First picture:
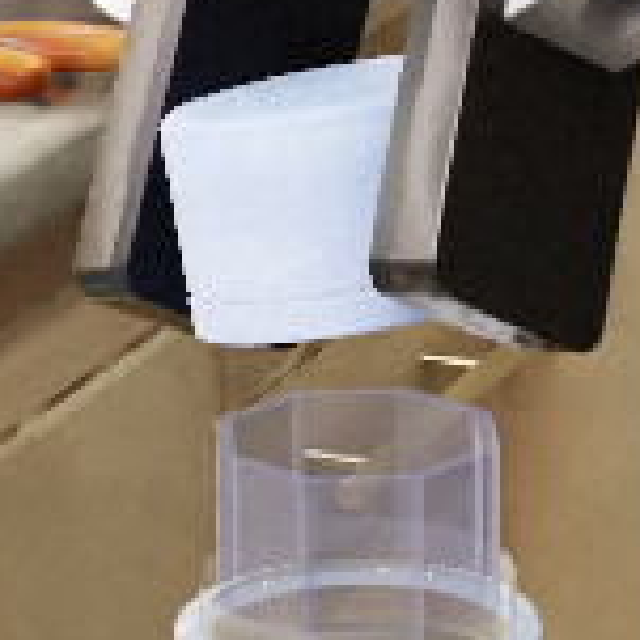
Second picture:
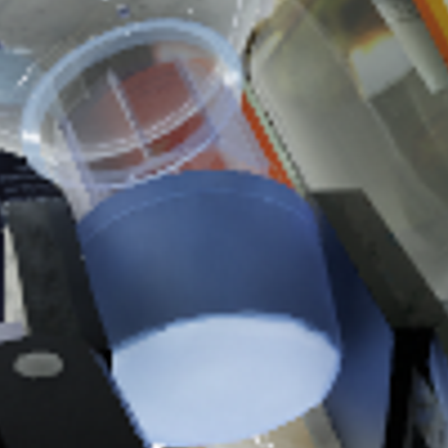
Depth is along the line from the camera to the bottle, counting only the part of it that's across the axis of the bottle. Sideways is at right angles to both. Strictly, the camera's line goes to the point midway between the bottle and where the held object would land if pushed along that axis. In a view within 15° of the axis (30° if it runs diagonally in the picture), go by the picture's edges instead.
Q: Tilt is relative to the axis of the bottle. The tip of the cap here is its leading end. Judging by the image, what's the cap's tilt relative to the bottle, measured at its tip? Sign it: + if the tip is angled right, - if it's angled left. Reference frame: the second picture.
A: 12.4°
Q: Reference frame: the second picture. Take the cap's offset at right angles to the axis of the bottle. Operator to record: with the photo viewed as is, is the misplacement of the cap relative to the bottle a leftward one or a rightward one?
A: Leftward
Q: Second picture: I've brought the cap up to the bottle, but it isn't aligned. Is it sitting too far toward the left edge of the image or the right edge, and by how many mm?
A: The left edge, 1 mm
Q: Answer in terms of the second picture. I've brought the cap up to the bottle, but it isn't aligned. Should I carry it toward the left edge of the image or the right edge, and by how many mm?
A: The right edge, 1 mm
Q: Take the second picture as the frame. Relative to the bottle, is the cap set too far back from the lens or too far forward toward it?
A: Too far forward toward the lens, 6 mm.
